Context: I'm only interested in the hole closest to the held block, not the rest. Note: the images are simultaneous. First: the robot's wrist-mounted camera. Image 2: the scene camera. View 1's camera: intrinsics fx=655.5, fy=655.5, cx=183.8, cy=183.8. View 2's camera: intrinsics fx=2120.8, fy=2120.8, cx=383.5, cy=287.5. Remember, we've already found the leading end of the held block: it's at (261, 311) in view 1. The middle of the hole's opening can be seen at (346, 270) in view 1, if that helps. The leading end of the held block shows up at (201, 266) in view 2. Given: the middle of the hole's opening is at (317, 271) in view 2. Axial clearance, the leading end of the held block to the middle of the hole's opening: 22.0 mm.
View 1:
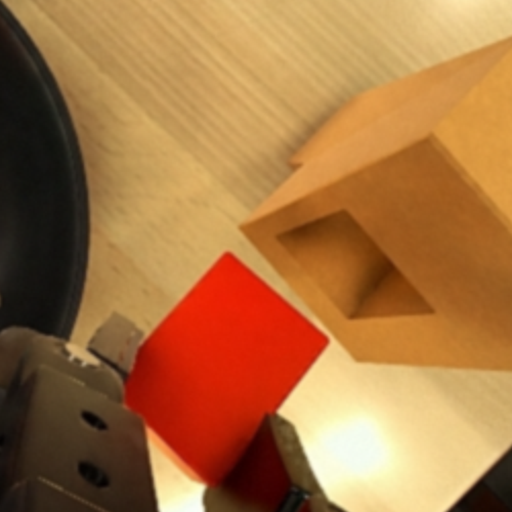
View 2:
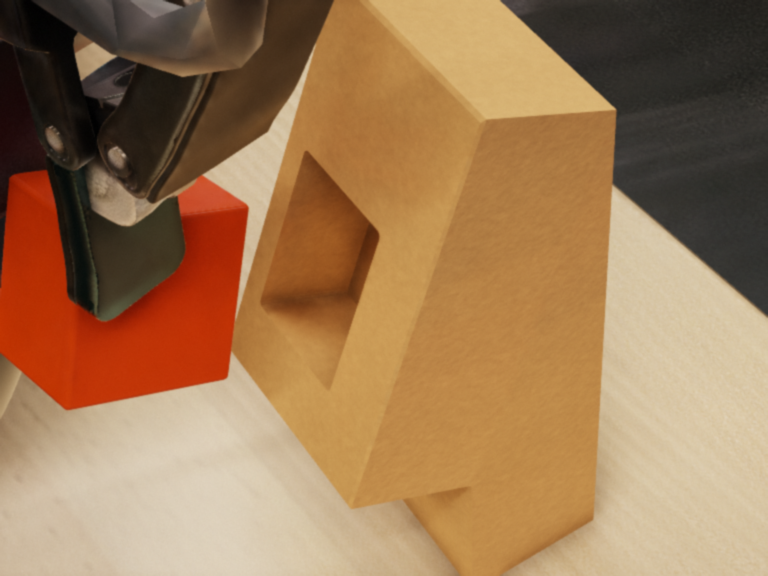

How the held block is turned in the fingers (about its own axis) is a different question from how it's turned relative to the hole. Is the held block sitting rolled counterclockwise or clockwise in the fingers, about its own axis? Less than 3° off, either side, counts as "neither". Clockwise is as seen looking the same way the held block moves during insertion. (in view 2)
counterclockwise
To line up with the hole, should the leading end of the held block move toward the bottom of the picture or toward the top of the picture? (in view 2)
down
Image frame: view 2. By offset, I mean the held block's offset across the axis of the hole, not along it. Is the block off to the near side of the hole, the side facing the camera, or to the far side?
far
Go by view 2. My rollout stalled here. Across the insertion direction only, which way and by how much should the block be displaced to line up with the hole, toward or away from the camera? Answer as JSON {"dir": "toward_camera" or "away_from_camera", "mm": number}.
{"dir": "toward_camera", "mm": 7}
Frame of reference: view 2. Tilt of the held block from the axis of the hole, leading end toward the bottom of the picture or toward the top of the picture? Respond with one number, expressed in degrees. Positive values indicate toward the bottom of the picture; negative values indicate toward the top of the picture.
-2
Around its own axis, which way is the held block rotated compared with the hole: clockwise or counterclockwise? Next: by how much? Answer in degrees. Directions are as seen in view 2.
counterclockwise, 13°
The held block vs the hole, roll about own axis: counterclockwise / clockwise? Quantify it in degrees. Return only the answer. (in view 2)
counterclockwise, 13°
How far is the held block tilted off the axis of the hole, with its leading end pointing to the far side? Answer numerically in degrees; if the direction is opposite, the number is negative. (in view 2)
3
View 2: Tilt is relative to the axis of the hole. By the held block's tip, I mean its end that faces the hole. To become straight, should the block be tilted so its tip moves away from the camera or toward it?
It should be tilted so its tip moves toward the camera.
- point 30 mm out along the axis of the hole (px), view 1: (261, 361)
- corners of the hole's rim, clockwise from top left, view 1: (273, 236), (344, 208), (437, 313), (347, 319)
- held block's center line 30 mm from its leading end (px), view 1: (173, 415)
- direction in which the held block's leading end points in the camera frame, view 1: [0.66, -0.67, 0.35]
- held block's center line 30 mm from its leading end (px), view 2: (65, 287)
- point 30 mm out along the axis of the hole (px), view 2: (183, 286)
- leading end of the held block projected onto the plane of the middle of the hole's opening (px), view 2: (297, 255)
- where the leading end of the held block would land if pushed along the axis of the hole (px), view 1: (322, 247)
